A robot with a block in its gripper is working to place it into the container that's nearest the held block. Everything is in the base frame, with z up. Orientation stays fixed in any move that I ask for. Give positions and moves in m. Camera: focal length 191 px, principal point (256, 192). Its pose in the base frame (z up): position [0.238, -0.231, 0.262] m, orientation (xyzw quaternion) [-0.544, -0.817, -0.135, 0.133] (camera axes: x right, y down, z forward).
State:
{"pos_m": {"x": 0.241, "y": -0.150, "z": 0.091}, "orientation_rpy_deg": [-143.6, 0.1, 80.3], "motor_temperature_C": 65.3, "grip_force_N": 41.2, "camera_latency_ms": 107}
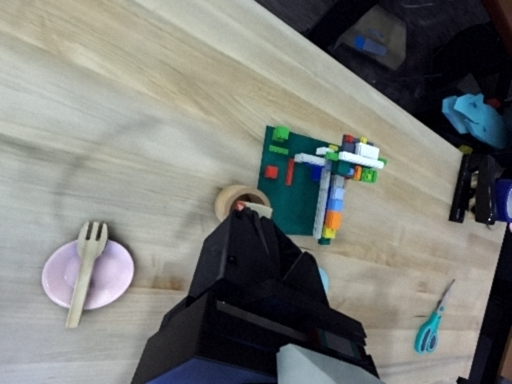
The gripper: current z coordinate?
0.091 m

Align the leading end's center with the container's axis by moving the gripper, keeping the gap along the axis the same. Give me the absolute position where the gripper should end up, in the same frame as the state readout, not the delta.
{"x": 0.238, "y": -0.149, "z": 0.091}

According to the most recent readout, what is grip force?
41.2 N
